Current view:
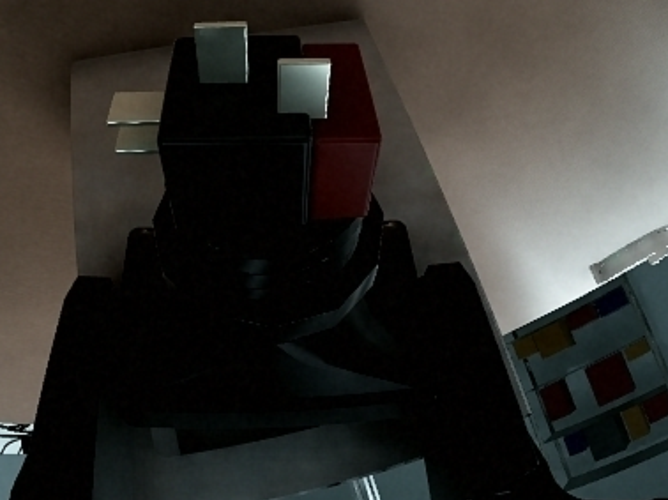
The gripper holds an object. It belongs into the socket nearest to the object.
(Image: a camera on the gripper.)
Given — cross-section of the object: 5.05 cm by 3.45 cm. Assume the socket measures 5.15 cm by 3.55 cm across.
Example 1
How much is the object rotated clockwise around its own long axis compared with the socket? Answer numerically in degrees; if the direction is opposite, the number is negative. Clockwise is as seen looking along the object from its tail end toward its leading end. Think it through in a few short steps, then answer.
Across its leading end, its midline runs from (131, 337) to (410, 327)
Matched to the socket, that would run from (132, 362) to (403, 304)
So it's rolled about 11° clockwise
Answer: 11
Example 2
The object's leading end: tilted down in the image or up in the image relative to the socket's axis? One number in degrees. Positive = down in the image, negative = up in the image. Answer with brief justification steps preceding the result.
Leading end at (271, 337)
50 mm back along its center line: (266, 140)
If it were straight, that would be at (283, 216)
The difference has a component of 78.8 px up in the image
At about 8.56 px/mm, that's 78.8 / 8.56 = 9.2 mm
Its tail end leans asin(9.2 / 50) = 11° that way, so its leading end points down in the image
Answer: 11
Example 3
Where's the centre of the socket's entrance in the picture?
(271, 345)
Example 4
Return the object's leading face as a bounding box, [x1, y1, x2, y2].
[124, 250, 427, 427]
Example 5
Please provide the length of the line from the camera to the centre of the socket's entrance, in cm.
10.9 cm
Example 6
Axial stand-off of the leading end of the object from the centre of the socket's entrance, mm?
Can't tell exactly from nearly end-on: roughly 5 to 17 mm. A look from the side would settle it.
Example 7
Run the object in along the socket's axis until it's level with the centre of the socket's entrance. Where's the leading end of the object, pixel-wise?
(270, 347)
